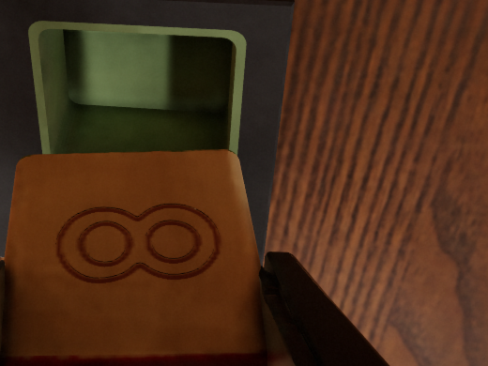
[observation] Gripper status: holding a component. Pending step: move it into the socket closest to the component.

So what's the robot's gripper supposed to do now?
Swing the component's rear end 8 degrees left, pivoting on its leading end. Shift the component 1.4 mm left. Then guide it straight in.
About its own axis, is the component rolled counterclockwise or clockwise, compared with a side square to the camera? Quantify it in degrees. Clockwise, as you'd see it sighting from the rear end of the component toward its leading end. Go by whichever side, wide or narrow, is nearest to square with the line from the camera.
clockwise, 1 degree
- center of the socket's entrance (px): [137, 108]
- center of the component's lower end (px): [128, 224]
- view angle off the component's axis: 50 degrees
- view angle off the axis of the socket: 42 degrees
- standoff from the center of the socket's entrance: 25.1 mm
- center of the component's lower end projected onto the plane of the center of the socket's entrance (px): [145, 108]
